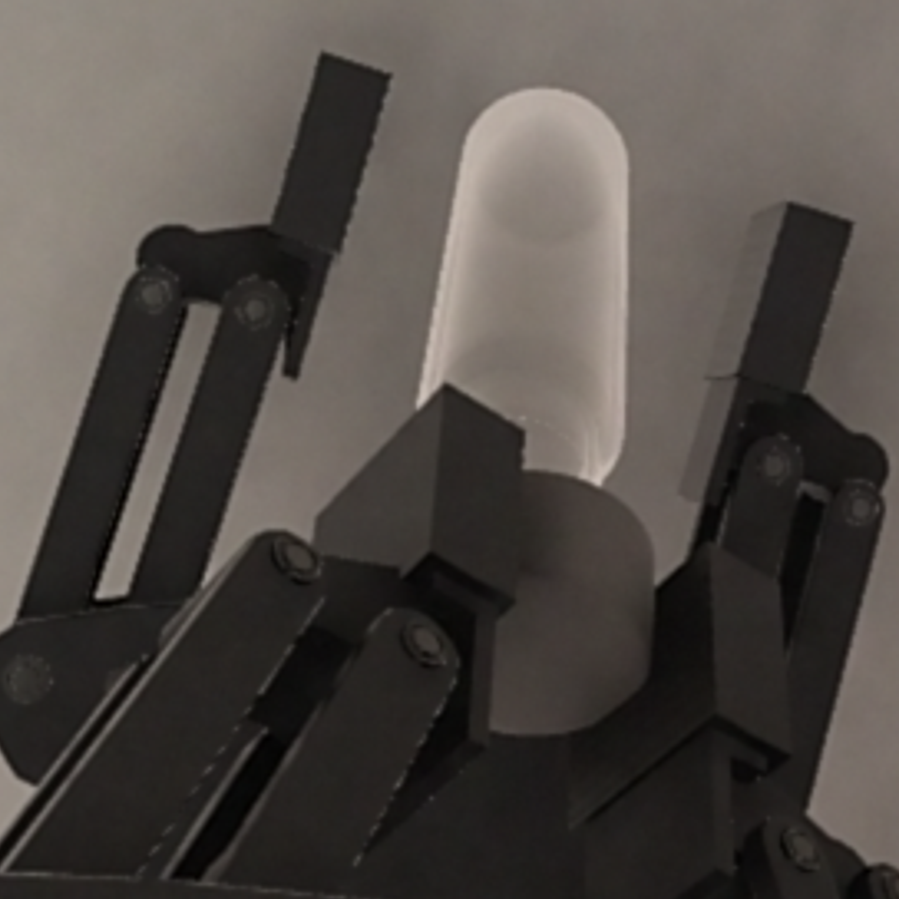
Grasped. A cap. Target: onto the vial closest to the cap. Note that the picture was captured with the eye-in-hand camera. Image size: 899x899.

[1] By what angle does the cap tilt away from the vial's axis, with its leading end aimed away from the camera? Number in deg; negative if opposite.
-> -14
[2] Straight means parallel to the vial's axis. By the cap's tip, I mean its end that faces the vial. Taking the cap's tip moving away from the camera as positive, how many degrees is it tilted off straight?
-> -14°
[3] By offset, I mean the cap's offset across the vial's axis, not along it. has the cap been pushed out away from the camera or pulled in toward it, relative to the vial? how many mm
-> pulled in toward the camera, 5.0 mm
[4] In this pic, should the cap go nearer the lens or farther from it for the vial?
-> Farther
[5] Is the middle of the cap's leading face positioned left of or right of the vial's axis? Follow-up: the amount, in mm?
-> right, 2.2 mm
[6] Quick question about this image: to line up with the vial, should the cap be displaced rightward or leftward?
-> It should be displaced leftward.
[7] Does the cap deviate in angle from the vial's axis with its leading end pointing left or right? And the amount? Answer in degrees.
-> 0 degrees
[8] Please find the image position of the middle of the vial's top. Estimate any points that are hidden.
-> (512, 493)
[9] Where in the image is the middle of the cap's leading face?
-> (533, 551)
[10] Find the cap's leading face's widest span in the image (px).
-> 244 px
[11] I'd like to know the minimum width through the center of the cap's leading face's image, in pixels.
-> 166 px
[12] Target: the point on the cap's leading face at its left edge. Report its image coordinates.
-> (411, 540)
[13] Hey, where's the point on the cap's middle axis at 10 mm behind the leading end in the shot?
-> (525, 640)
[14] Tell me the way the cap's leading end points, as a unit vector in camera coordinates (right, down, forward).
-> [0.06, -0.73, 0.68]
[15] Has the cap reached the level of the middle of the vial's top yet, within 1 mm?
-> no
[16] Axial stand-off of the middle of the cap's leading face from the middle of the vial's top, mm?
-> 18.1 mm
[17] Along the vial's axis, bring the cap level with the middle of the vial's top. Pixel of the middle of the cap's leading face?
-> (541, 447)
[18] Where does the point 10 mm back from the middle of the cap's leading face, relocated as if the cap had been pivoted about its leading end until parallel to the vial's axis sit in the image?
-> (528, 616)
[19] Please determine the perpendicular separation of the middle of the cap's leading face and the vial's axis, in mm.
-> 5.5 mm
